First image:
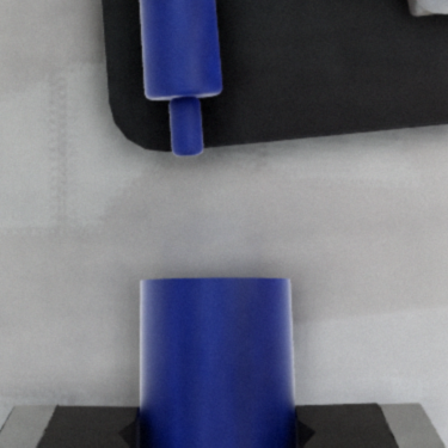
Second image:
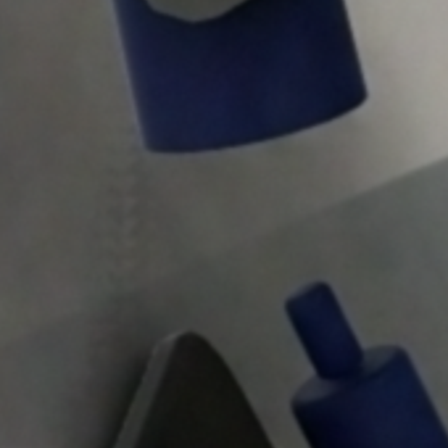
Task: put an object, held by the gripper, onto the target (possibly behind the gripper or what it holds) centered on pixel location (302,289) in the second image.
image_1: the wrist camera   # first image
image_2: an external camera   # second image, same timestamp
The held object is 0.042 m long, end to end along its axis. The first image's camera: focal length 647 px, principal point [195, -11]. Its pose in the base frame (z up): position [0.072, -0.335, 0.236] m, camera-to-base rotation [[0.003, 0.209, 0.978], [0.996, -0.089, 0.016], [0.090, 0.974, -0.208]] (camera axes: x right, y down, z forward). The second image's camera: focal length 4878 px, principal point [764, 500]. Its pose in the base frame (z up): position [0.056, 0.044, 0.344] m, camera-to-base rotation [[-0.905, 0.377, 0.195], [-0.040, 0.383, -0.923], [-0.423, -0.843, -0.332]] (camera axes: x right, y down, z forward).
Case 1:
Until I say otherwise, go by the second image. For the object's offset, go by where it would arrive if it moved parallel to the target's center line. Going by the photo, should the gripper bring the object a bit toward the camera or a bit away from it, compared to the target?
A bit away from the camera, 3 mm.
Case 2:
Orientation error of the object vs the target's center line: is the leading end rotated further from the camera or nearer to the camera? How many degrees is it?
Nearer, 1°
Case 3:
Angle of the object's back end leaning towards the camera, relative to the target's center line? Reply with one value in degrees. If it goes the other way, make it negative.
-1
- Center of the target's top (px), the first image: [188, 155]
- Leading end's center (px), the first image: [215, 280]
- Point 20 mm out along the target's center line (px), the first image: [201, 312]
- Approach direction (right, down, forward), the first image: [-0.09, -0.97, 0.21]
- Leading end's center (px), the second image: [254, 119]
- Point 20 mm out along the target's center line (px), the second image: [192, 80]
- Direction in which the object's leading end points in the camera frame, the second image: [0.19, 0.94, 0.29]
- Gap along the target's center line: 15 mm
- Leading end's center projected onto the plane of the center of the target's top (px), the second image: [339, 280]
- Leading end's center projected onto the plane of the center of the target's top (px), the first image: [203, 155]
